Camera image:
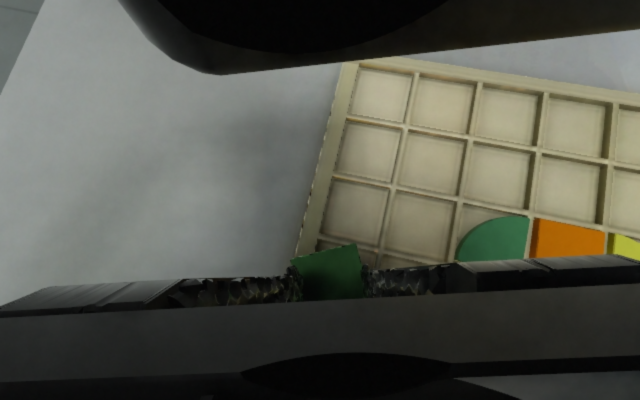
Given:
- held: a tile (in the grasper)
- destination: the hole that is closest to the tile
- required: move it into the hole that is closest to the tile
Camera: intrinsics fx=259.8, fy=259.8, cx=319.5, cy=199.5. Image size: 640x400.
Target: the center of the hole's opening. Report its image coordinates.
(340, 275)

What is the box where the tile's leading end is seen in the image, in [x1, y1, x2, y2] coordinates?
[291, 242, 372, 325]

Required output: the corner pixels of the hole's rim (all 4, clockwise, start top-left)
(316, 237), (377, 252), (364, 316), (302, 299)

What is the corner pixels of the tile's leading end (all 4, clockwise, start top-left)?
(291, 258), (355, 242), (372, 309), (306, 325)

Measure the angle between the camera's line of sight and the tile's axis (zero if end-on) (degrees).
9

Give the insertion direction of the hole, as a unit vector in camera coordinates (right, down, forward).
[0.07, 0.16, 0.99]

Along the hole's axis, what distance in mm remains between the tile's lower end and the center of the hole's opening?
Unclear when looking along the axis: probably 4 to 17 mm. A side view would settle it.

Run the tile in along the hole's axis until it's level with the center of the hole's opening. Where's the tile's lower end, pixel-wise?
(332, 278)

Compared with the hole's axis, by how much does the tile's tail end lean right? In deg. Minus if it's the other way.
0

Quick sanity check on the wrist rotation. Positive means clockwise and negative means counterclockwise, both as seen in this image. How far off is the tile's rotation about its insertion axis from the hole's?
-27°

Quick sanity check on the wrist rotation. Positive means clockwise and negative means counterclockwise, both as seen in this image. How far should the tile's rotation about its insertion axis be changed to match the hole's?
27°

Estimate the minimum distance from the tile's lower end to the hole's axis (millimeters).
4
